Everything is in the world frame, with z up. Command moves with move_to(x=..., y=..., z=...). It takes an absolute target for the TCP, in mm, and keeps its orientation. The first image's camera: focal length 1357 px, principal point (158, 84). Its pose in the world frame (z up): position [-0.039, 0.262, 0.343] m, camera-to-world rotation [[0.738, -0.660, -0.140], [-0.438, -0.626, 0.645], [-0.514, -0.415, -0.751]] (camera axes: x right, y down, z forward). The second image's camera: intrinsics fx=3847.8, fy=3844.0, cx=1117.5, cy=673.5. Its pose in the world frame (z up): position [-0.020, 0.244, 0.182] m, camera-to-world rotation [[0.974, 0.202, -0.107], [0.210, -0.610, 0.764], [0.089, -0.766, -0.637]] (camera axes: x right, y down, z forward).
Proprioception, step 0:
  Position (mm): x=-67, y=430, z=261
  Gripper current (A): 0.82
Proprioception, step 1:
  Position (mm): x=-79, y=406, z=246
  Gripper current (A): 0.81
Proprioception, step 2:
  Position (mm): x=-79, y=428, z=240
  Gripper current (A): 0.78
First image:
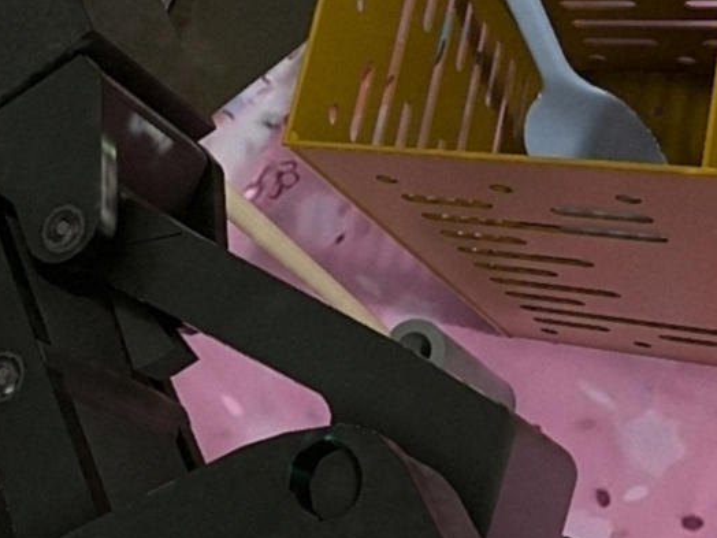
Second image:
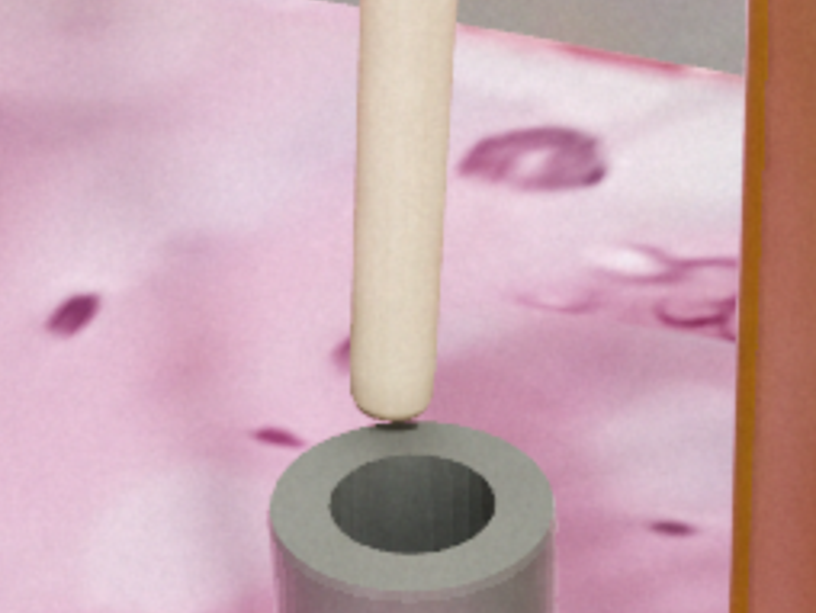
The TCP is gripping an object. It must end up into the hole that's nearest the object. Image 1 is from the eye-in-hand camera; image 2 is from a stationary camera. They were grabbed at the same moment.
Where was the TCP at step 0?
x=-67, y=430, z=261
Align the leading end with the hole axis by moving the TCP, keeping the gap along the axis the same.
move_to(x=-75, y=421, z=240)
